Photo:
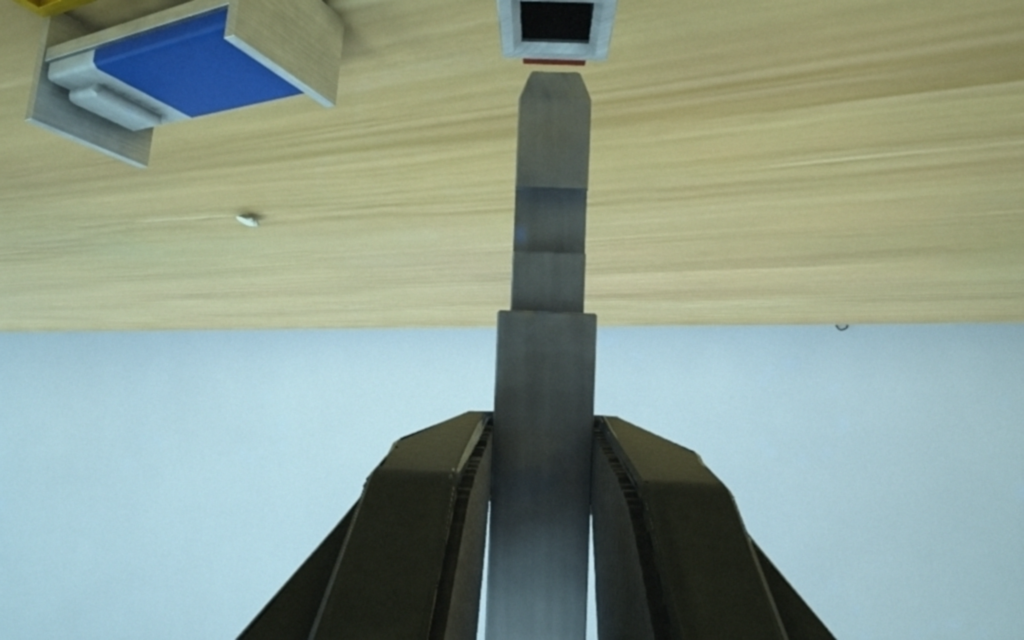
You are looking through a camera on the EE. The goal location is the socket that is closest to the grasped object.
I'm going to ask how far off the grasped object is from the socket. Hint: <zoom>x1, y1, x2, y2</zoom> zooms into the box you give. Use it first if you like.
<zoom>360, 0, 750, 390</zoom>
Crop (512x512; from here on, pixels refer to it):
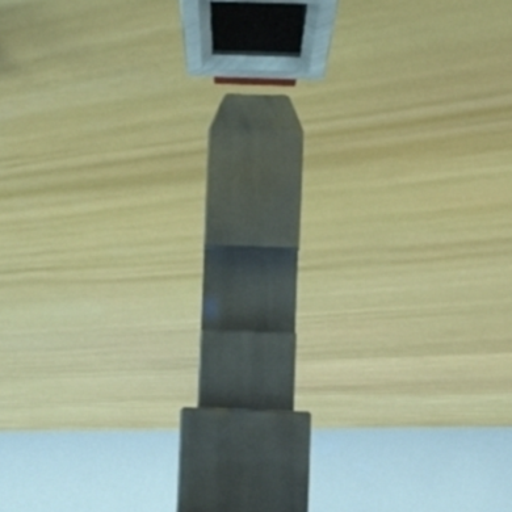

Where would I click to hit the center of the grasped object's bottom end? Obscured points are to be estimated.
(255, 105)

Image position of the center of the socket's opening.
(256, 37)

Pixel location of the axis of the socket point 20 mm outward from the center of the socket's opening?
(247, 227)

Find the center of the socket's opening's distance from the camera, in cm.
9.7 cm

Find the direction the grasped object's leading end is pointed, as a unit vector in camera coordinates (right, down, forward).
[0.04, -1.00, 0.03]

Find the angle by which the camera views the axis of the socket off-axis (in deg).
57 degrees

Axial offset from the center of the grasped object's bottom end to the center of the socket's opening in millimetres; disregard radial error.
7.3 mm

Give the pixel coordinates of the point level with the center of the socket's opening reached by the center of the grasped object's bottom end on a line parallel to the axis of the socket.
(259, 38)

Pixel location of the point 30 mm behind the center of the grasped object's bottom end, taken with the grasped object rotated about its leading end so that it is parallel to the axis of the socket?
(241, 403)

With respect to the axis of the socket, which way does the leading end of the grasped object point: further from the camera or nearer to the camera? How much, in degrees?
Nearer, 8 degrees

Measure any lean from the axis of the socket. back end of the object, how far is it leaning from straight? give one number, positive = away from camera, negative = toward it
+8°

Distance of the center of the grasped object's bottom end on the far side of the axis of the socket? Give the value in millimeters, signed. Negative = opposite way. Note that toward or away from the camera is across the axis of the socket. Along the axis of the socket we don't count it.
0.0

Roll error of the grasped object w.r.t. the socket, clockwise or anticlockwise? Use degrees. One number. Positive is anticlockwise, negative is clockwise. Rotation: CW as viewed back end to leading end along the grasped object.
-1
